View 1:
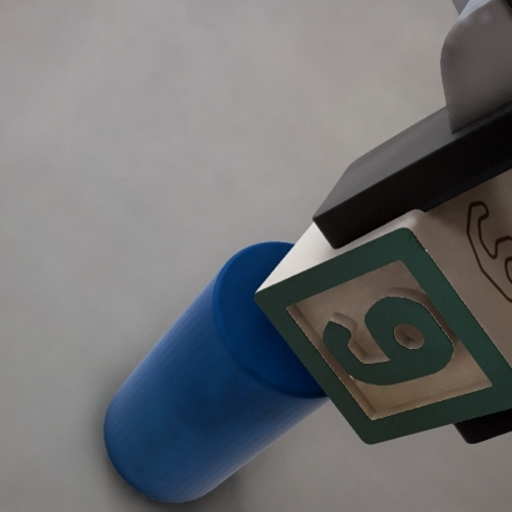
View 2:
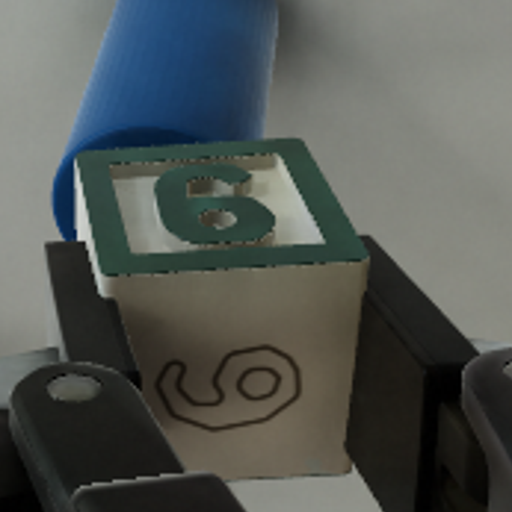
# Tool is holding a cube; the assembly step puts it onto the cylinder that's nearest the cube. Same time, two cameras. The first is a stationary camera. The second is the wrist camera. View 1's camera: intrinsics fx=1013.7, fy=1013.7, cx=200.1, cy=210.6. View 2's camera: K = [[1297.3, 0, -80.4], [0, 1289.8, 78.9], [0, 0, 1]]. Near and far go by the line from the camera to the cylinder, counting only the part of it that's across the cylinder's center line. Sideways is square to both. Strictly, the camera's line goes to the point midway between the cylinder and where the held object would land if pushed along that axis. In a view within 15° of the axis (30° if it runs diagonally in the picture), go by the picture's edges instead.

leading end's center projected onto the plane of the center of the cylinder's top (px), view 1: [326, 332]
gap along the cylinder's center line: 8 mm
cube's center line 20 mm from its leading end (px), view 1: [448, 275]
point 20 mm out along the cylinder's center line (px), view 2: [128, 304]
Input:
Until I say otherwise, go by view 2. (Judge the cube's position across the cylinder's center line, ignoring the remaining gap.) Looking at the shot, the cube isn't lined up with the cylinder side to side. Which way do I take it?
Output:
Left
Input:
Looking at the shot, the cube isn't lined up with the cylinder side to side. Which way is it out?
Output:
Right
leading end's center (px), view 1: [348, 313]
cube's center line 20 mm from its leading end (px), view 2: [215, 328]
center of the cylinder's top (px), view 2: [149, 213]
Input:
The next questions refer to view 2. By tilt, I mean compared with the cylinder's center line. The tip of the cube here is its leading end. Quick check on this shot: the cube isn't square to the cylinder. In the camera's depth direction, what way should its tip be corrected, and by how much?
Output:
Toward the camera, 9°
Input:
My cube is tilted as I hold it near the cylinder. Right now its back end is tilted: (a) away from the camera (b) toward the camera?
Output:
b
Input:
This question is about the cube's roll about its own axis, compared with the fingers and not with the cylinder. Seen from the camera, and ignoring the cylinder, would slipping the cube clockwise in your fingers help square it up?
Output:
Yes
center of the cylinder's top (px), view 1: [296, 314]
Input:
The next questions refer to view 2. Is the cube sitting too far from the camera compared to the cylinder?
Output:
No
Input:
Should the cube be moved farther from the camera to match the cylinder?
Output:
Yes
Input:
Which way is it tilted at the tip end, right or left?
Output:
left
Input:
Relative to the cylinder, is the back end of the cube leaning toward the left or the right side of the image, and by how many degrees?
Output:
Toward the right side, 15 degrees
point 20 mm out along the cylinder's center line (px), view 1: [355, 258]
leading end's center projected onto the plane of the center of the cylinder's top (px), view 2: [191, 209]
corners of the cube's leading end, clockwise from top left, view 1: [332, 194], [432, 329], [365, 446], [250, 295]
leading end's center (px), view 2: [185, 242]
